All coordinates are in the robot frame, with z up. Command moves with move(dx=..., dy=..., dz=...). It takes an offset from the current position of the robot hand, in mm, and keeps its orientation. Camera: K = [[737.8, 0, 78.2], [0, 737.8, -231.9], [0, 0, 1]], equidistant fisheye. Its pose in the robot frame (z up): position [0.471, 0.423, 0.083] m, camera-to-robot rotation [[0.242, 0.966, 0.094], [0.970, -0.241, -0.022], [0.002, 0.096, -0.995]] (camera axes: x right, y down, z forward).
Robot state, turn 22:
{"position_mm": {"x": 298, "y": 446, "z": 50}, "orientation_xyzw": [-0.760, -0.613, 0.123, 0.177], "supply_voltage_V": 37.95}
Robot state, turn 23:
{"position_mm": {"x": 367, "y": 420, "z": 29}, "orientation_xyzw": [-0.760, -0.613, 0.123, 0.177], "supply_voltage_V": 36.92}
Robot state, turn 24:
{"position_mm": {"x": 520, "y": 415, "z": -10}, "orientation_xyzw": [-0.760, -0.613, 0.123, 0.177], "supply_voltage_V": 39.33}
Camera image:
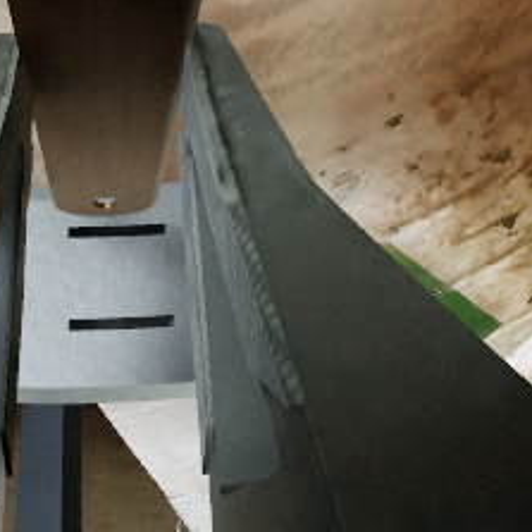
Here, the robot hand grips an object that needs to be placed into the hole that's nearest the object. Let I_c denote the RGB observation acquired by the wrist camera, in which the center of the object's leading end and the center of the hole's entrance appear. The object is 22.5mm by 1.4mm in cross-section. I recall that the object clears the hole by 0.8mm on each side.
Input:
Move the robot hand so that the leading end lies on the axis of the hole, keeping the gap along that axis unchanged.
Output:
move(dx=1, dy=3, dz=1)

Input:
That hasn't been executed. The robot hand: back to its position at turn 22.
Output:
move(dx=-222, dy=31, dz=60)

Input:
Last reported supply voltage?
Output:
39.33 V
